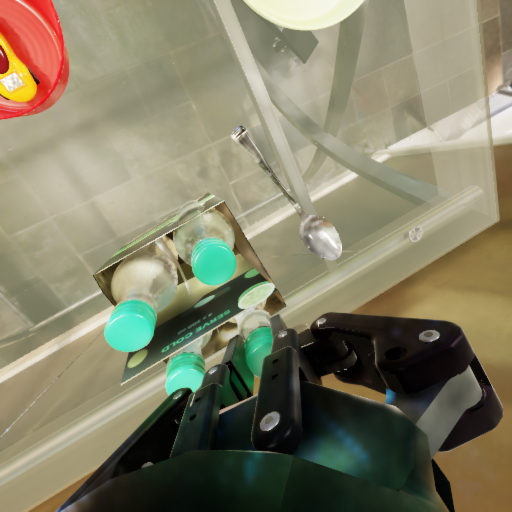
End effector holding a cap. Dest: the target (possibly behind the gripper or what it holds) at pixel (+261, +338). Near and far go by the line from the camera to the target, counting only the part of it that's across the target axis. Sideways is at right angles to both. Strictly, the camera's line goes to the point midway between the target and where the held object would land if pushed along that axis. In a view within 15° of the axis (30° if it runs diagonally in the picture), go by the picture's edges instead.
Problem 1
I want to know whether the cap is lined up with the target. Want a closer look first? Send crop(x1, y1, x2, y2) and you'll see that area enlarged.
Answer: crop(210, 290, 310, 390)
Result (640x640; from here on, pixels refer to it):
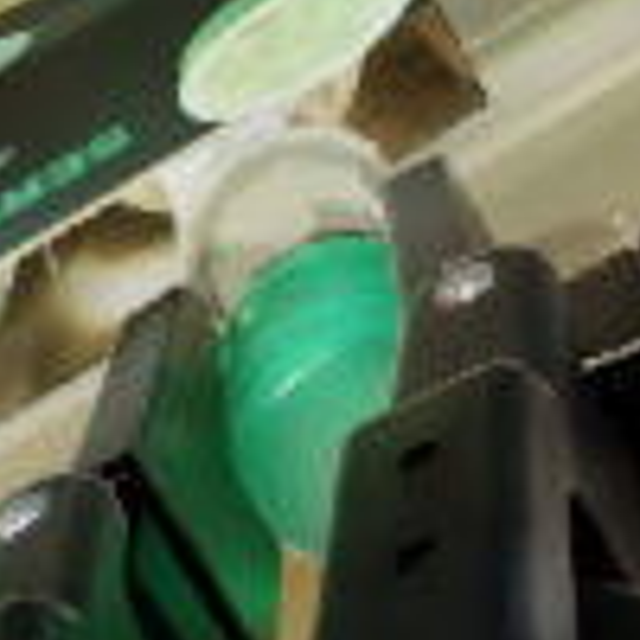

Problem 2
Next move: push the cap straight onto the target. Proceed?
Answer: No. Swing the cap's back end 9 deg right and 4 deg to the far side, pivoting on its leading end. Then guide it straight on.

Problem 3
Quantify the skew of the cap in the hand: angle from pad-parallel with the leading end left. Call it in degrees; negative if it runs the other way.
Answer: +1
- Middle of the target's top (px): [332, 313]
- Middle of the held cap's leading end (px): [346, 346]
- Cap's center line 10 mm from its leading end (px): [359, 411]
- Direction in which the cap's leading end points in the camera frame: [-0.09, -0.28, 0.96]
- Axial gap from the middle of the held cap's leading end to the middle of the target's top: 5 mm
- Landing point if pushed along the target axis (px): [331, 317]
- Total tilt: 10 deg
